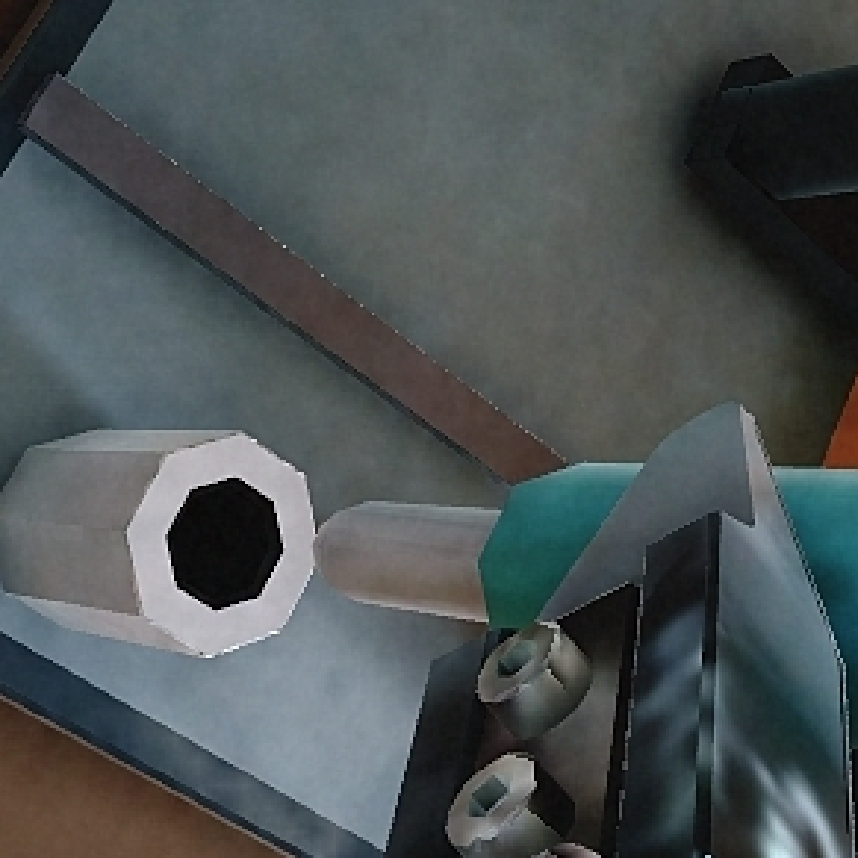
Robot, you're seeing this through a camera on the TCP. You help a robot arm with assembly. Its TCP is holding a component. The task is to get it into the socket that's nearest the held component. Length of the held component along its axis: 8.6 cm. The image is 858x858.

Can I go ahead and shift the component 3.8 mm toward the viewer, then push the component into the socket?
Not yet. Swing the component's tail end 4 deg away from the viewer, pivoting on its leading end. Then make that move, and guide it straight in.
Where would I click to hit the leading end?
(334, 548)
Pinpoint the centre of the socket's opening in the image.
(225, 543)
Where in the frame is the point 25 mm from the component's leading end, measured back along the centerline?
(467, 562)
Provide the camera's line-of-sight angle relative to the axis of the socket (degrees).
29 deg
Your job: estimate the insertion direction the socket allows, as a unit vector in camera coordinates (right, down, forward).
[-0.61, 0.07, 0.79]
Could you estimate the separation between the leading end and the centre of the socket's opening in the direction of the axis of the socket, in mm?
15.3 mm
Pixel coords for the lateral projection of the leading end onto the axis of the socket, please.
(301, 551)
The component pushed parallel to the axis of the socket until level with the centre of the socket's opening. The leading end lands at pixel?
(258, 540)
